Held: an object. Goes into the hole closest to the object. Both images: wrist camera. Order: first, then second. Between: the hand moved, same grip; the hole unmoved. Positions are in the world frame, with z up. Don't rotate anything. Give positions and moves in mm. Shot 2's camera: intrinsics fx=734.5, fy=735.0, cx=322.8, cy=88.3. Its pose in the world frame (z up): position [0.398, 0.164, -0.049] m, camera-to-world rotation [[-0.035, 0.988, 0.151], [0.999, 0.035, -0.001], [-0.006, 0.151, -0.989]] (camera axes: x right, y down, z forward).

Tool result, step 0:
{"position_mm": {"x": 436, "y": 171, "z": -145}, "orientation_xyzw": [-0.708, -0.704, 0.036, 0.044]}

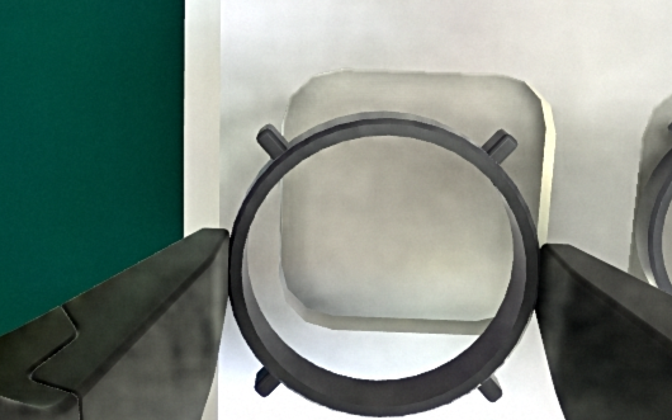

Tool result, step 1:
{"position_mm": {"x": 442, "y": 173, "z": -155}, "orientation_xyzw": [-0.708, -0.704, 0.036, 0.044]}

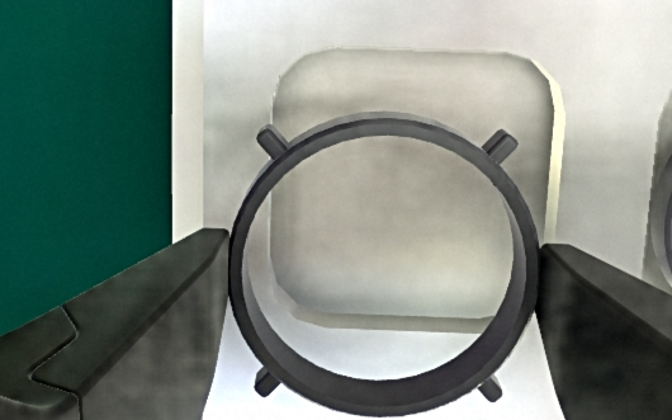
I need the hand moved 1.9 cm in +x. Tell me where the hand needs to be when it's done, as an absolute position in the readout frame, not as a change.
{"x": 461, "y": 173, "z": -155}
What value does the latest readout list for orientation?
[-0.708, -0.704, 0.036, 0.044]
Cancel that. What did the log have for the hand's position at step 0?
{"x": 436, "y": 171, "z": -145}
